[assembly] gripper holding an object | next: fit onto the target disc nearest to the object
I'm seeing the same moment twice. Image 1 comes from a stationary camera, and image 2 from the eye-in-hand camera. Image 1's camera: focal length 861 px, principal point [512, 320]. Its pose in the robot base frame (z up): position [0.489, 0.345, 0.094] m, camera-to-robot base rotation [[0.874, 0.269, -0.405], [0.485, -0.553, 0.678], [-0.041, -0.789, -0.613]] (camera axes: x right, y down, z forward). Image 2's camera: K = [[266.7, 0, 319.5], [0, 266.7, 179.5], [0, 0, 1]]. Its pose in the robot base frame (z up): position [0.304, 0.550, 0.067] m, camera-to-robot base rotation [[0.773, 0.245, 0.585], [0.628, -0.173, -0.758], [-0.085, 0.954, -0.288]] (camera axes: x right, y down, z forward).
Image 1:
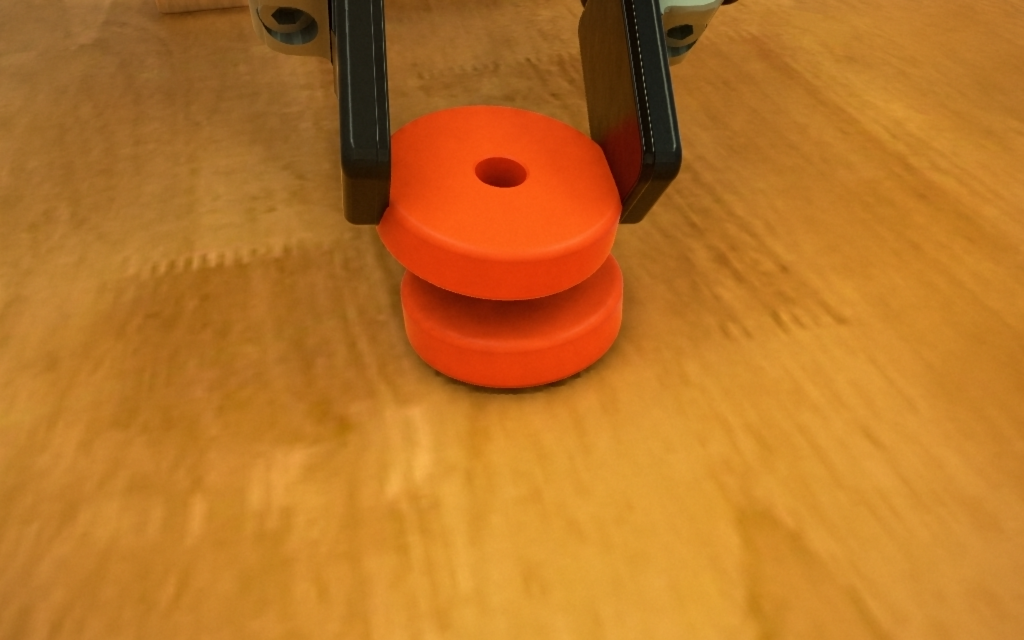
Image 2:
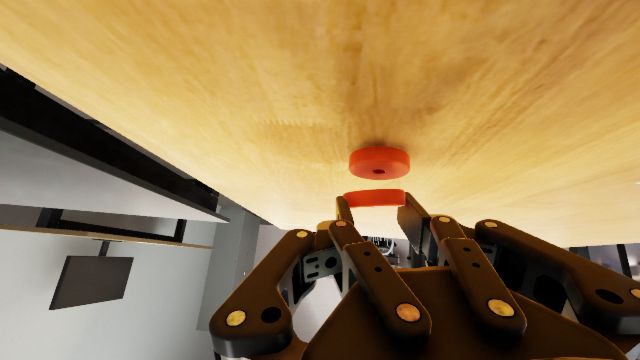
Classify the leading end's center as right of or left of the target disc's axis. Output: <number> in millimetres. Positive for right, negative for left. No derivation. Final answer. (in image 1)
-2.2
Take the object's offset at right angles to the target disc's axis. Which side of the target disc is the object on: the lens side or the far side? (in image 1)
the lens side
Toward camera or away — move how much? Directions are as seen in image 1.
3.0 mm away from the camera.
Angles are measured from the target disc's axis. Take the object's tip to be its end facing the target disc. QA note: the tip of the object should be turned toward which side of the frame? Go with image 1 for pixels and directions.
Right
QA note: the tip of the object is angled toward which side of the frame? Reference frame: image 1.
Left
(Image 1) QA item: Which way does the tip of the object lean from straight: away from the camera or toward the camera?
The tip leans 8° away from the camera.
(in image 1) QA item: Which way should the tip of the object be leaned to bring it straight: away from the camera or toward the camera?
The tip should be leaned 8° toward the camera.
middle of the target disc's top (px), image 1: [511, 274]
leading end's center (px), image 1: [494, 220]
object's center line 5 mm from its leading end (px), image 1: [498, 194]
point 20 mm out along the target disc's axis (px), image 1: [505, 167]
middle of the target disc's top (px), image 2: [378, 171]
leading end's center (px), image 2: [373, 191]
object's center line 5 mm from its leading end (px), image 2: [373, 199]
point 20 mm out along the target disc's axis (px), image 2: [377, 203]
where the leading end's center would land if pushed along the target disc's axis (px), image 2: [373, 172]
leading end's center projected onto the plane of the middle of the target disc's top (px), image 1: [498, 285]
